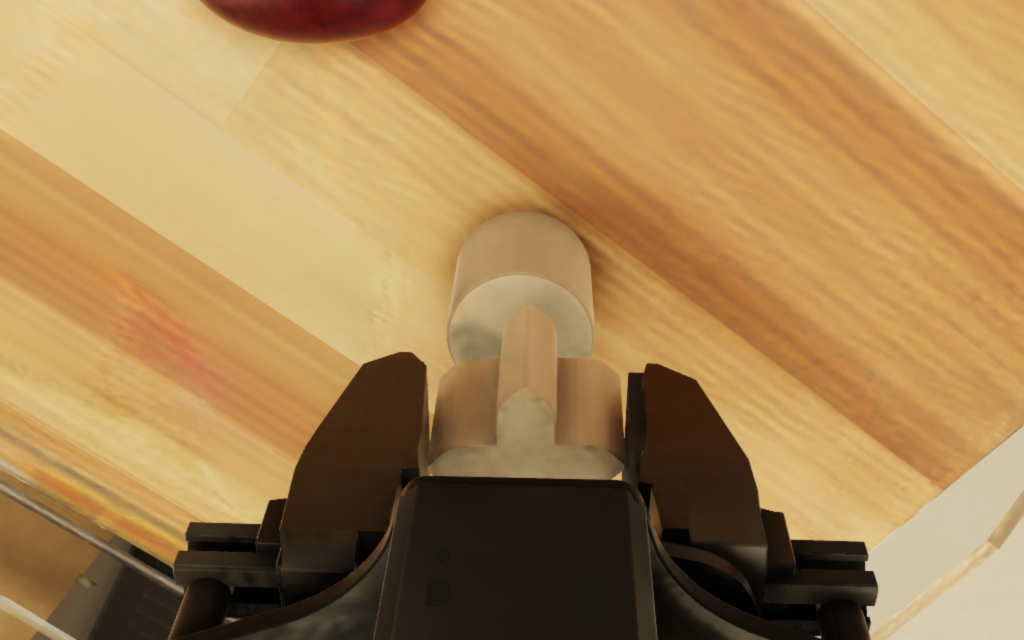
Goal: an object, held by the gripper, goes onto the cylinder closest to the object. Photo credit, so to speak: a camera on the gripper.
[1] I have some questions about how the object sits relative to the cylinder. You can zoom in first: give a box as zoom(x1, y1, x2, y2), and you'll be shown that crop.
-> zoom(390, 250, 670, 530)
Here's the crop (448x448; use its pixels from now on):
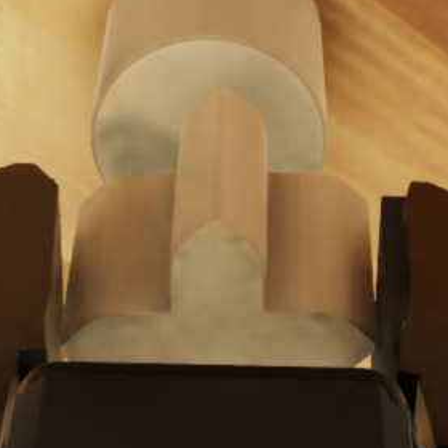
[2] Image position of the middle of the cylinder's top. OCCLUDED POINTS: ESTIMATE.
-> (208, 143)
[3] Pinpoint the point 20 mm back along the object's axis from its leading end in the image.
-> (218, 320)
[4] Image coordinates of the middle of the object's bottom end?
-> (223, 206)
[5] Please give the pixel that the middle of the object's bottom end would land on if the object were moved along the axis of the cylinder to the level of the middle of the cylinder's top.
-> (224, 147)
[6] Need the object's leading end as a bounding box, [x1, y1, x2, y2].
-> [72, 80, 375, 321]
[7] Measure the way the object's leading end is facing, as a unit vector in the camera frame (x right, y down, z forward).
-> [0.04, -0.57, 0.82]
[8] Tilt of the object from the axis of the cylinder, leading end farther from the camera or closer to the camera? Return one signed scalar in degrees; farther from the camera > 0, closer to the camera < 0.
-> -6
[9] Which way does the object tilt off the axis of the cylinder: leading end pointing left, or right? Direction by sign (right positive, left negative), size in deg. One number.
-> 0
